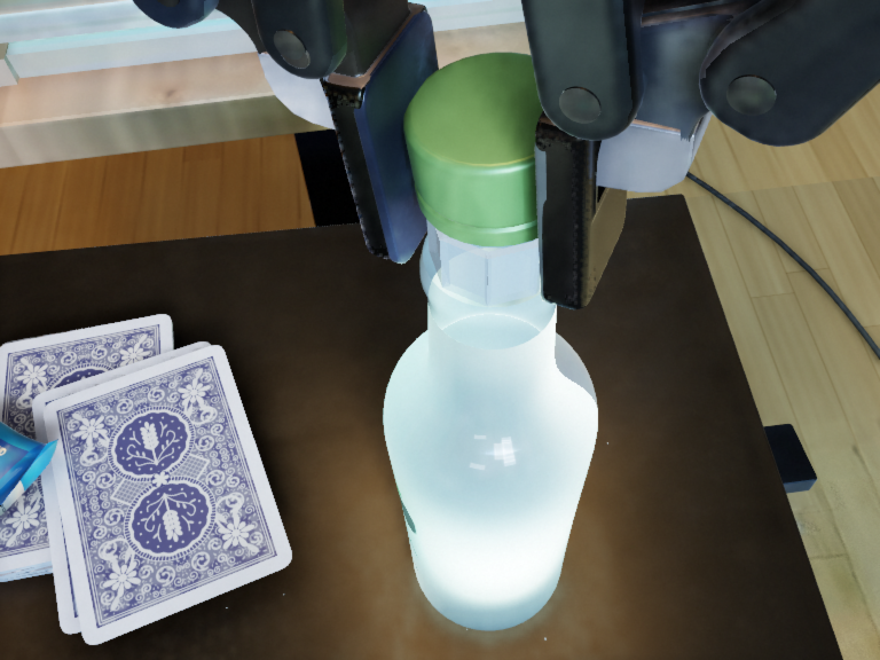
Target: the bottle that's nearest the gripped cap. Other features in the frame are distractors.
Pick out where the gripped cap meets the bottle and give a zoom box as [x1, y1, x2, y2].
[380, 50, 620, 290]
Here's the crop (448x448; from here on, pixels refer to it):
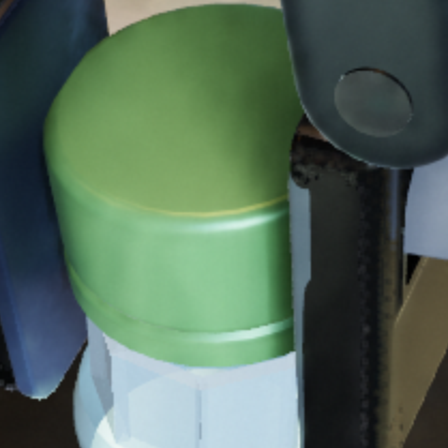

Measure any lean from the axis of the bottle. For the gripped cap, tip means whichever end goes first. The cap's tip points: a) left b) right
b

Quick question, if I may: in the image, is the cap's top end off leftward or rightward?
It is off 5° leftward.

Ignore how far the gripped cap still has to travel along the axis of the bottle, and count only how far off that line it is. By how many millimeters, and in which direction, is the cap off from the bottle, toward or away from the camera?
3.2 mm away from the camera

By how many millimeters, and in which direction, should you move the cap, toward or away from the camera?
3.2 mm toward the camera

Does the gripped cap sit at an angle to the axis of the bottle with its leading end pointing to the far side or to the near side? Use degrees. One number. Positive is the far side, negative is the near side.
0

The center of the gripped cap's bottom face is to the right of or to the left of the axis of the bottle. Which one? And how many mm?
right, 0.9 mm

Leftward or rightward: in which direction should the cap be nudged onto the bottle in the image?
Leftward
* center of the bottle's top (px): [212, 291]
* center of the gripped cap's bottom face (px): [223, 249]
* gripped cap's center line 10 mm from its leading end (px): [215, 161]
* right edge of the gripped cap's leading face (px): [384, 241]
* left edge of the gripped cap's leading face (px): [67, 256]
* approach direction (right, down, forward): [0.04, 0.58, 0.82]
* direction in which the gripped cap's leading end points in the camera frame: [0.12, 0.58, 0.80]
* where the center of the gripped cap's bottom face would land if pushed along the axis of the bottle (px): [223, 264]
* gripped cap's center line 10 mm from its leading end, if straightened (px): [226, 162]
